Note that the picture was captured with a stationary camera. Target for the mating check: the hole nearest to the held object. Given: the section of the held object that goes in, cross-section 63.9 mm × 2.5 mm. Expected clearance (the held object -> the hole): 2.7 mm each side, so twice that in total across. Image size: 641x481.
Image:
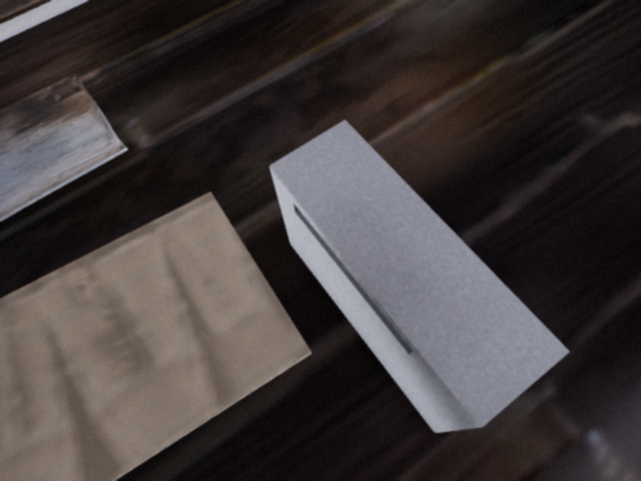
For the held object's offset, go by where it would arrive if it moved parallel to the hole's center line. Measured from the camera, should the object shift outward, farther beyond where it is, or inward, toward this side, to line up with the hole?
Outward
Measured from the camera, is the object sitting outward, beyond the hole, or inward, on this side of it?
Inward
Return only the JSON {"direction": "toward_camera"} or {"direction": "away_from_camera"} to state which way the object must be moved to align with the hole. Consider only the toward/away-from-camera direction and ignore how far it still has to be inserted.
{"direction": "away_from_camera"}
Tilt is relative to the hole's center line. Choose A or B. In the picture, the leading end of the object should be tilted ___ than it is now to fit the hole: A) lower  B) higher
B
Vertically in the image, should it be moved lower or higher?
Lower
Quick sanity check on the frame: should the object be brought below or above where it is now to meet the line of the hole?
Below
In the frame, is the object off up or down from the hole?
up
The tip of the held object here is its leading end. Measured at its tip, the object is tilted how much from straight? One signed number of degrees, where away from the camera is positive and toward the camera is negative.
+2°
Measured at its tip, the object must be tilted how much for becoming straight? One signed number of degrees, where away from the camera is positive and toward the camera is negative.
-2°
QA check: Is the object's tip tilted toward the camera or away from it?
The tip is tilted 2° away from the camera.
